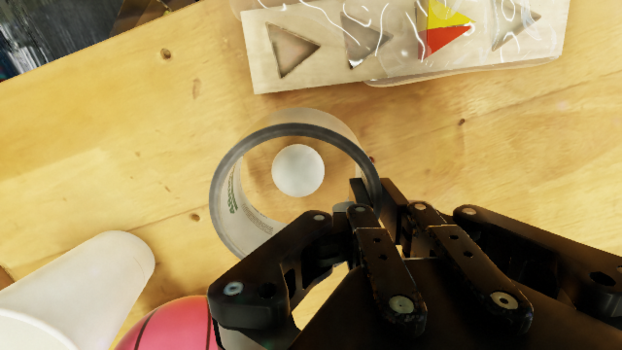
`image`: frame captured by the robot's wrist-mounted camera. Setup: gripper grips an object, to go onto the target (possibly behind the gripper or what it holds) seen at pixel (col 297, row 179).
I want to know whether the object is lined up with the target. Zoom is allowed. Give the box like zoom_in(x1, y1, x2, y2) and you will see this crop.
zoom_in(210, 50, 410, 250)
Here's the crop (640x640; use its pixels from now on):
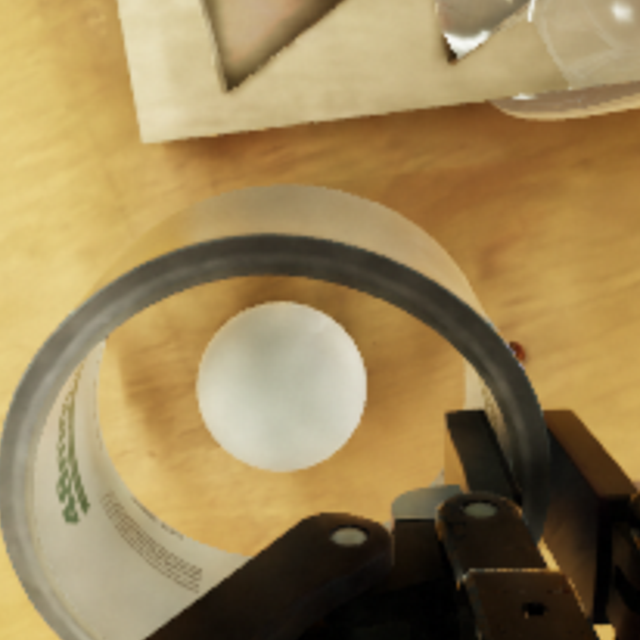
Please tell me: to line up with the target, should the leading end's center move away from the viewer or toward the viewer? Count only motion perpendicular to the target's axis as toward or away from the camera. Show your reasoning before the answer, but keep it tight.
Leading end at (278, 396), target at (278, 415)
Gap along the axis ≈ 2.6 mm
Pushed straight on, it lands at (279, 392)
Its miss has a component of 22.6 px toward the viewer
Scale that way ≈ 4.36 px/mm
Offset = 22.6 / 4.36 = 5.2 mm
Answer: Away
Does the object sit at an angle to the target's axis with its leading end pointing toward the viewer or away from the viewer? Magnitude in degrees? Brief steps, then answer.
If it were straight, the object would be seen about 19° from end-on
It's seen about 21° from end-on
Its tail end leans 21 - 19 = 2° away from the viewer, so its leading end points toward the viewer
Answer: 2° toward
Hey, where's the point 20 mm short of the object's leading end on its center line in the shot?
(274, 433)
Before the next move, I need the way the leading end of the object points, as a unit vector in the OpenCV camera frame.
[0.00, -0.37, 0.93]
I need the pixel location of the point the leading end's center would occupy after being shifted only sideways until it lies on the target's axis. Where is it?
(278, 419)
